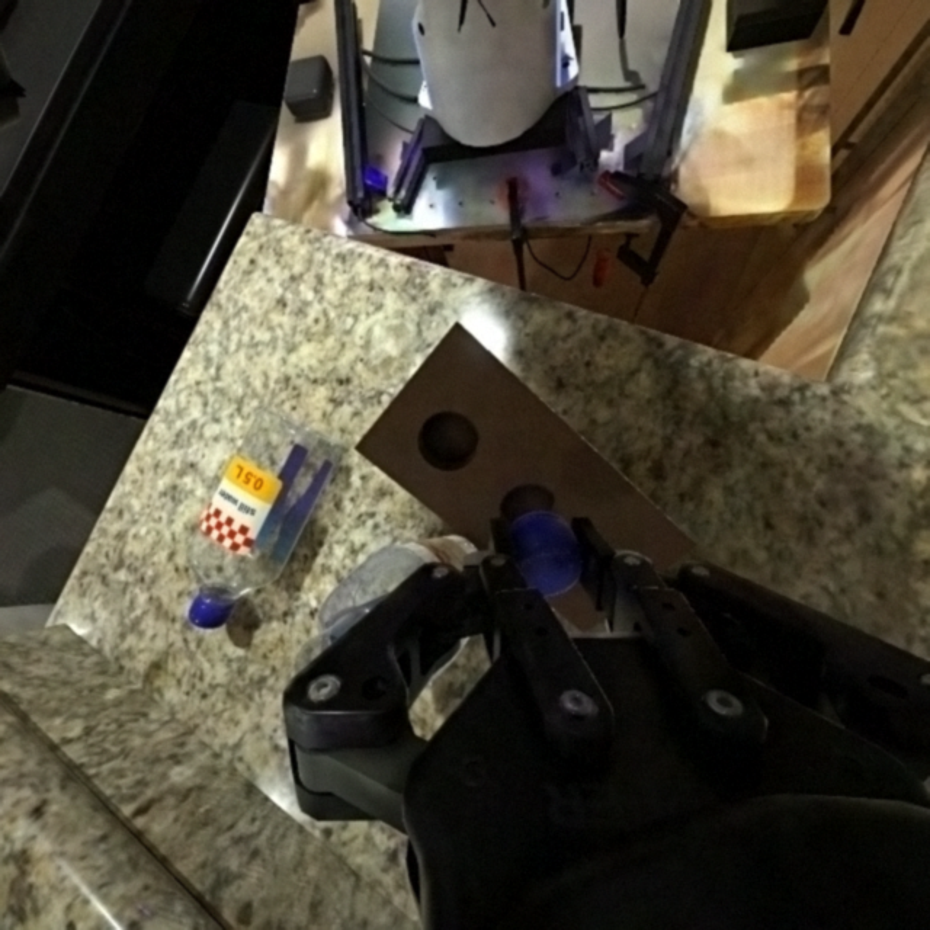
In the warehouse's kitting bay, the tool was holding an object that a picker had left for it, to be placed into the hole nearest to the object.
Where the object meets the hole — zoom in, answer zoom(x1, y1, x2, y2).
zoom(440, 430, 630, 620)
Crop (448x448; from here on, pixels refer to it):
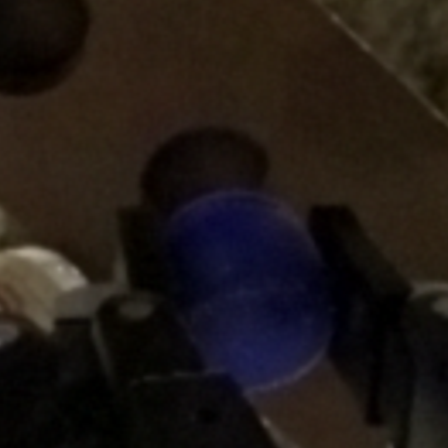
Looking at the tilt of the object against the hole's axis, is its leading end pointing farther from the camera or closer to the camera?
closer
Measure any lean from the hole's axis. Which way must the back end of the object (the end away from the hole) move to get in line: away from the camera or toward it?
Toward it
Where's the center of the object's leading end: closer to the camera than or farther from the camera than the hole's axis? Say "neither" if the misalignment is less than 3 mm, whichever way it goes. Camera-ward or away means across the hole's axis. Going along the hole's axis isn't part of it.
closer
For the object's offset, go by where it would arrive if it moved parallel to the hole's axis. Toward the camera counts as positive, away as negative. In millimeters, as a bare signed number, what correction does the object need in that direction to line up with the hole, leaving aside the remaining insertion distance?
-5.9
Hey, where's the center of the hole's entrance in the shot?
(209,190)
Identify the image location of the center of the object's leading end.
(227,249)
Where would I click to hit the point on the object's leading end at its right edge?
(304,232)
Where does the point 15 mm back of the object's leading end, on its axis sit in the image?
(242,304)
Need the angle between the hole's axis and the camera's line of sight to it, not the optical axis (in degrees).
26.0
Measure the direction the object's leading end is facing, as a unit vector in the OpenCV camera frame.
[0.00, -0.46, 0.89]
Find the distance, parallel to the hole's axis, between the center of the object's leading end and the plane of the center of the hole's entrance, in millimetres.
38.5 mm
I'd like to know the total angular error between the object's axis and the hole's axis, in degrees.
9.8
